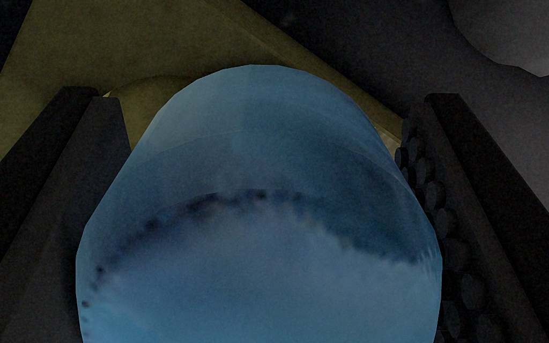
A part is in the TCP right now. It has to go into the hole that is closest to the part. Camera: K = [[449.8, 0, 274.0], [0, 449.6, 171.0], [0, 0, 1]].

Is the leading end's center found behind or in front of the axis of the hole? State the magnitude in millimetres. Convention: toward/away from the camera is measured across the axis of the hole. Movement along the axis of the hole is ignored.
In front, 9.2 mm

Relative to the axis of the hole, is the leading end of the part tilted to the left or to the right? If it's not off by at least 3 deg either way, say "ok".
ok

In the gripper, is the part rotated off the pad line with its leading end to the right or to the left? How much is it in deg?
0 deg

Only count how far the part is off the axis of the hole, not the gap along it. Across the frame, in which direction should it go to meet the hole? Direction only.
left

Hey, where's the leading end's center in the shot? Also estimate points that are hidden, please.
[262, 189]

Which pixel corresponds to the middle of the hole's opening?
[180, 180]

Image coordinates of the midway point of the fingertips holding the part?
[262, 156]

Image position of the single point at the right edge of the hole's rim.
[285, 199]

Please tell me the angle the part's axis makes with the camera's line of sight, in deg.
28 deg

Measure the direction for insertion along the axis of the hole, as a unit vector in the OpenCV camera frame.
[-0.03, -0.44, 0.90]

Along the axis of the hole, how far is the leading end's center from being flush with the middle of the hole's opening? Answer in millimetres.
15.0 mm

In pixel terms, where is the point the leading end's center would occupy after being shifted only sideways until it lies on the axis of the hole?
[165, 224]

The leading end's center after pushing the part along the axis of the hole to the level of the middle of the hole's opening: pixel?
[261, 150]

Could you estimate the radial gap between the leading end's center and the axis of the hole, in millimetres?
16.6 mm
